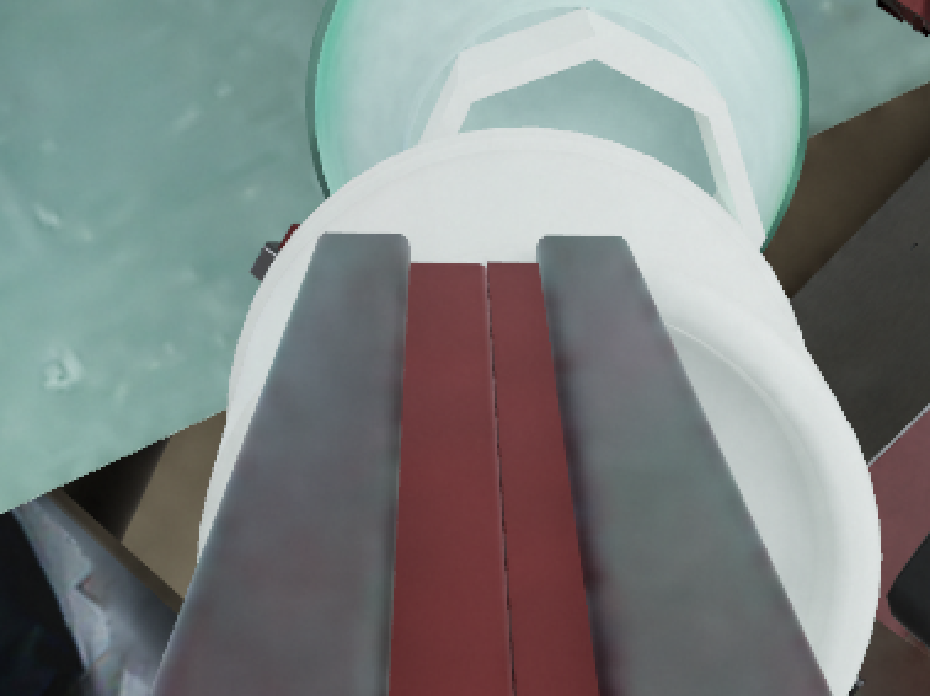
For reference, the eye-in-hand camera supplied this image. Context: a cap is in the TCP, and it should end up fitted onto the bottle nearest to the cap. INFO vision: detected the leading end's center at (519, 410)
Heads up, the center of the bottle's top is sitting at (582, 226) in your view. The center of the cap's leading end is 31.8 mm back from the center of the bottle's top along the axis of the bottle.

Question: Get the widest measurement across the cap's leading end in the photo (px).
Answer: 565 px
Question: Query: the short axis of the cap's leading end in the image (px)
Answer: 540 px
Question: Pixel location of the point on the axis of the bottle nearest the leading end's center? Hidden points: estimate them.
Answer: (610, 354)
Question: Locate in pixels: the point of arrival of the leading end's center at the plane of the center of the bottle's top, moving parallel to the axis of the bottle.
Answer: (511, 270)
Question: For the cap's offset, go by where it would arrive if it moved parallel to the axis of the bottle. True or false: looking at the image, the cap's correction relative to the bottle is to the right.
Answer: True
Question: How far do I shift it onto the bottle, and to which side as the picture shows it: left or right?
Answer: 5.0 mm to the right
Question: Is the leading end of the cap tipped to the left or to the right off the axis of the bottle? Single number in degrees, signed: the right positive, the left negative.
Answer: -1
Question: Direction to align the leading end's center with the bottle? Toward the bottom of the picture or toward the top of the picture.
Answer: up
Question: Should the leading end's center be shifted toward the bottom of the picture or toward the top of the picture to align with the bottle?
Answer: up
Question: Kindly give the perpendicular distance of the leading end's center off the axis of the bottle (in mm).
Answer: 5.9 mm
